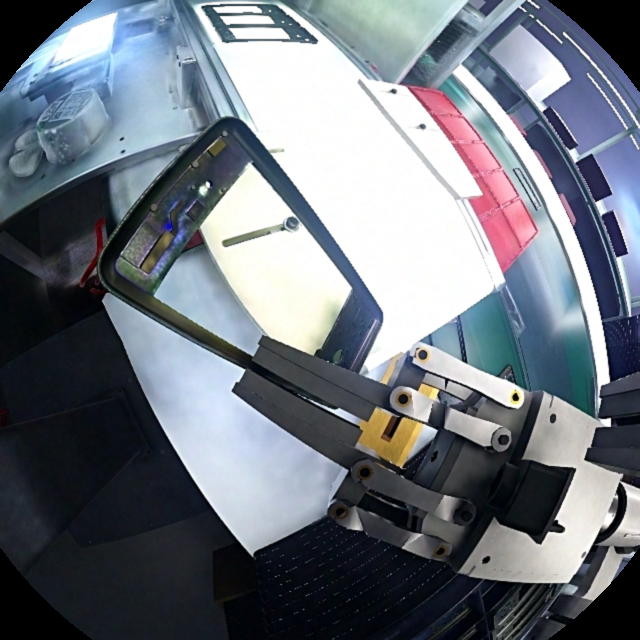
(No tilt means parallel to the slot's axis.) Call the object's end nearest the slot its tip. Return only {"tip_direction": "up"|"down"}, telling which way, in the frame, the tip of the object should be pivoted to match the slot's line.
{"tip_direction": "down"}

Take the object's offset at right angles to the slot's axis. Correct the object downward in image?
No

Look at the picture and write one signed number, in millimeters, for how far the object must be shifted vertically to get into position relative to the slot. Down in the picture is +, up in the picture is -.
-4.9 mm

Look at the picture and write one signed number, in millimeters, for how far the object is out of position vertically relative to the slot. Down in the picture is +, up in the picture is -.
+4.9 mm
